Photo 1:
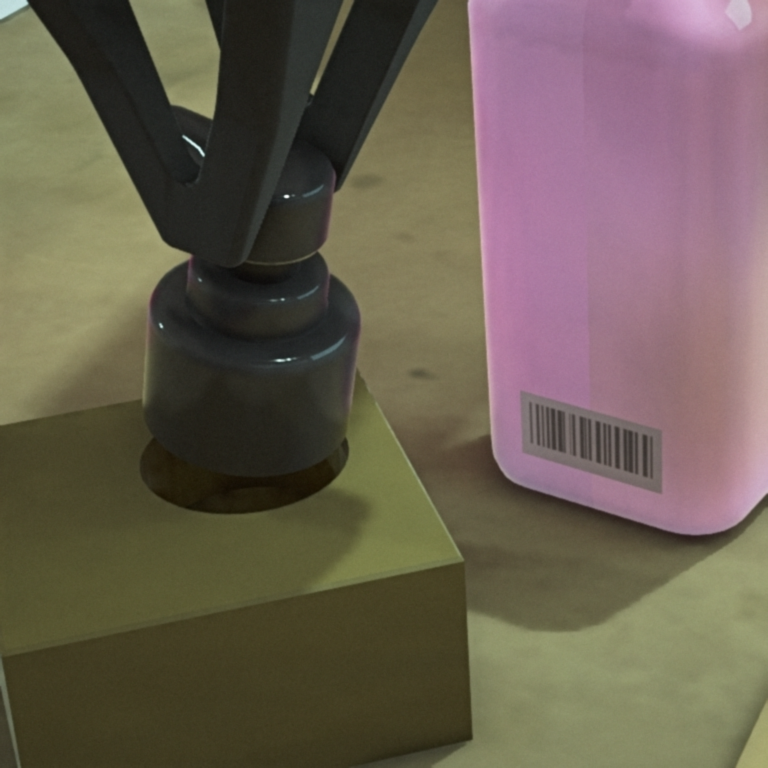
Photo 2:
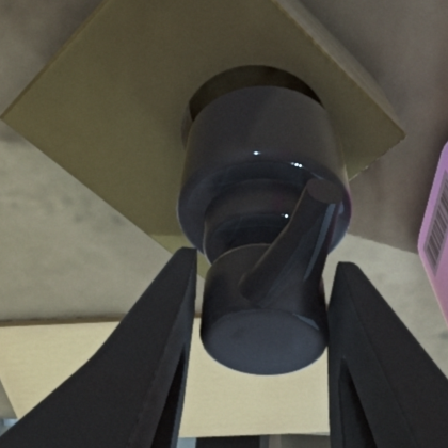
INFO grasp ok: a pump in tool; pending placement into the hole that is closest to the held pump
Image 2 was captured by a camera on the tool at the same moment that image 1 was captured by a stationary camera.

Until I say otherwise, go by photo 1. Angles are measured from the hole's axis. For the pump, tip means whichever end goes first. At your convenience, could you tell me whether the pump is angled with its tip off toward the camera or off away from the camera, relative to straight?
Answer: Away
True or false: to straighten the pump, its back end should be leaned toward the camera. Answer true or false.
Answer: false
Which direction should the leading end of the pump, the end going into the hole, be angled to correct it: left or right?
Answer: right
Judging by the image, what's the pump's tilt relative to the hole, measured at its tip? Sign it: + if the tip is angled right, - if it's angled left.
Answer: -9°
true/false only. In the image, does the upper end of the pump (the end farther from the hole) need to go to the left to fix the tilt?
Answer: true
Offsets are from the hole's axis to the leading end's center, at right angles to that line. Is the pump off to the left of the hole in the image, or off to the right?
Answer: It's off to the right.
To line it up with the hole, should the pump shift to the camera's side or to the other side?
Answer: the camera's side
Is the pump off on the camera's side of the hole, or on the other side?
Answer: the other side
